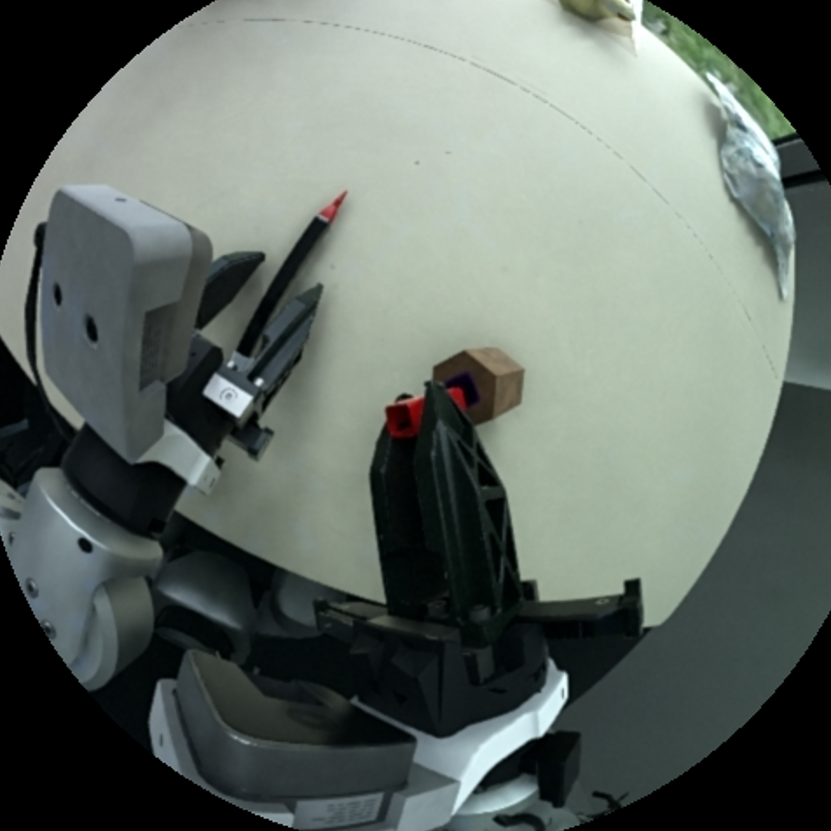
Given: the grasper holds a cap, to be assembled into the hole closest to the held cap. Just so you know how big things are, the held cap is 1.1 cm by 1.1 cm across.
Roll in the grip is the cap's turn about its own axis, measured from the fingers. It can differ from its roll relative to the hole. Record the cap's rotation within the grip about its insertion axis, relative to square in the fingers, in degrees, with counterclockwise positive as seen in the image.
-13°
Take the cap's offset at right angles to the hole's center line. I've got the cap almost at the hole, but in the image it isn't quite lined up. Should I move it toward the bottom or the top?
top
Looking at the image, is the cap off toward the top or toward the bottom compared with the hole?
It's off toward the bottom of the image.
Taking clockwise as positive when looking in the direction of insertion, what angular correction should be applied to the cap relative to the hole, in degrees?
-13°
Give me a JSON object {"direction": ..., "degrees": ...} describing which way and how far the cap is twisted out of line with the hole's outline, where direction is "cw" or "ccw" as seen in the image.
{"direction": "cw", "degrees": 13}
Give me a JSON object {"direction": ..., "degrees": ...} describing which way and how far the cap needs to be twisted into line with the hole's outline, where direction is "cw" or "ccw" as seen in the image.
{"direction": "ccw", "degrees": 13}
